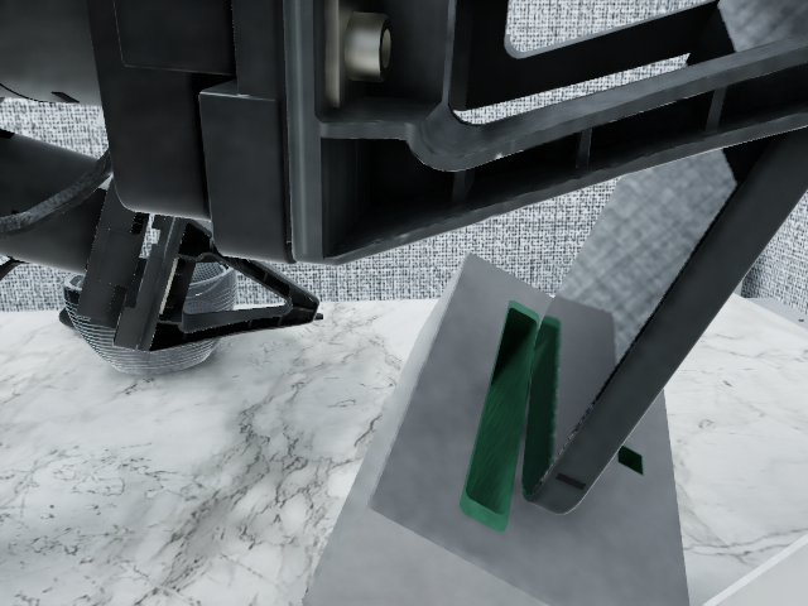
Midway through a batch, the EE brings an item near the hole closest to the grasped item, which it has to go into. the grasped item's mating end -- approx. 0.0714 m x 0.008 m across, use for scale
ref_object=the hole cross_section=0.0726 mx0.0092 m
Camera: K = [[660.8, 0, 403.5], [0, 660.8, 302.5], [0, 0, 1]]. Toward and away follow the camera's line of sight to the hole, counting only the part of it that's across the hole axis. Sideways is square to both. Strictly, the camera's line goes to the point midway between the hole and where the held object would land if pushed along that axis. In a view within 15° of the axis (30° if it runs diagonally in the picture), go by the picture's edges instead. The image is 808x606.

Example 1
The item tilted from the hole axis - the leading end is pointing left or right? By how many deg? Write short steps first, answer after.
Leading end at [542, 414]
50 mm back along its center line: [660, 224]
If it were straight, that would be at [686, 242]
The difference has a component of 31.5 px left
At about 5.61 px/mm, that's 31.5 / 5.61 = 5.6 mm
Its rear end leans asin(5.6 / 50) = 6° that way, so its leading end points right
Final answer: 6° right
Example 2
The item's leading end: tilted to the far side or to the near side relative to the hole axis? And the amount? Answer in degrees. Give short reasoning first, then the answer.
Leading end at [542, 414]
50 mm back along its center line: [660, 224]
If it were straight, that would be at [686, 242]
The difference has a component of 2.6 px to the far side
At about 1.66 px/mm, that's 2.6 / 1.66 = 1.6 mm
Its rear end leans asin(1.6 / 50) = 2° that way, so its leading end points to the near side
Final answer: 2° to the near side
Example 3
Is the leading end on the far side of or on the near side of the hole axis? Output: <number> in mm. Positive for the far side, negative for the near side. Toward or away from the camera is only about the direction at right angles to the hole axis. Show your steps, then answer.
Leading end at [542, 414], hole at [508, 391]
Gap along the axis ≈ 4.6 mm
Pushed straight in, it lands at [531, 427]
Its miss has a component of 13.1 px to the near side
Scale that way ≈ 2.52 px/mm
Offset = 13.1 / 2.52 = 5.2 mm
Final answer: -5.2
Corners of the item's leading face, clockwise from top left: [533, 341], [559, 353], [554, 519], [516, 502]
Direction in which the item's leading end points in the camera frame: [-0.34, 0.80, 0.50]
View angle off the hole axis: 55°
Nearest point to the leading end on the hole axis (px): [518, 379]
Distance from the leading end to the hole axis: 10.5 mm
